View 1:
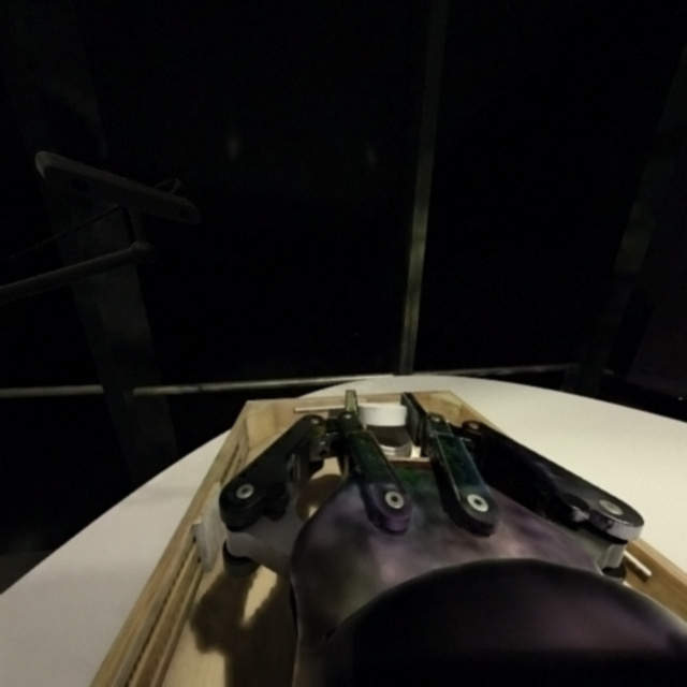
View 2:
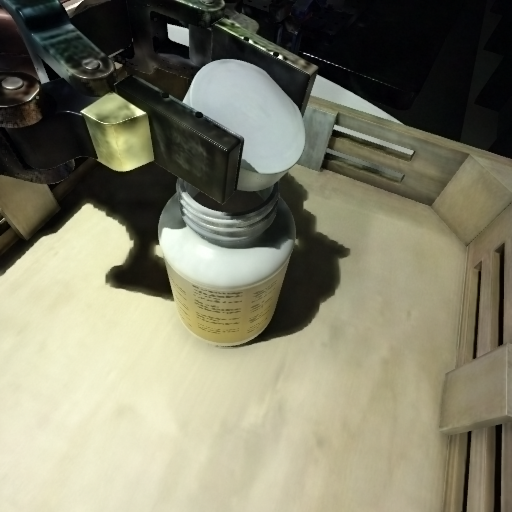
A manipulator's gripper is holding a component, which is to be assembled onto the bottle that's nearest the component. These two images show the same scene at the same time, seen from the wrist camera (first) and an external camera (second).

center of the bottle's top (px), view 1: (388, 431)
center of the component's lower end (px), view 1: (379, 421)
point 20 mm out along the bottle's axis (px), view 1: (390, 408)
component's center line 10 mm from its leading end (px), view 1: (379, 407)
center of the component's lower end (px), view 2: (237, 136)
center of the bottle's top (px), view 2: (230, 178)
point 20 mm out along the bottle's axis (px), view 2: (231, 128)
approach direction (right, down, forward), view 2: [-0.08, 0.56, 0.83]
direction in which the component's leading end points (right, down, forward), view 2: [-0.46, 0.26, 0.85]
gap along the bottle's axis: 11.2 mm
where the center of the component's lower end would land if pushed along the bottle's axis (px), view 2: (236, 162)
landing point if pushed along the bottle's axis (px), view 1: (378, 434)

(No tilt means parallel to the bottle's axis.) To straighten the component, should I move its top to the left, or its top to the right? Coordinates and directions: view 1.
Top to the right

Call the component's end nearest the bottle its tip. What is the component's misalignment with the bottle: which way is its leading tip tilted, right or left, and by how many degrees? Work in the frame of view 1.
Right, 6 degrees

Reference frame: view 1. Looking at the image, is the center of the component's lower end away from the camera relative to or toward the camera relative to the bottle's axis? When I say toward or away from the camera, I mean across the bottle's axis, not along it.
toward

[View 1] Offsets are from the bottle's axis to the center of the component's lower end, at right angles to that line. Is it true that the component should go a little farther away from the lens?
Yes

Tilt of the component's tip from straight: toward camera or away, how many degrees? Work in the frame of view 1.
Toward, 27°

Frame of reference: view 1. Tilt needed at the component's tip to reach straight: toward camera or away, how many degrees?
Away, 27°

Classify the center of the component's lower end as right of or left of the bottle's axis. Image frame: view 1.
left

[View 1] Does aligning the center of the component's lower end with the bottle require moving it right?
yes
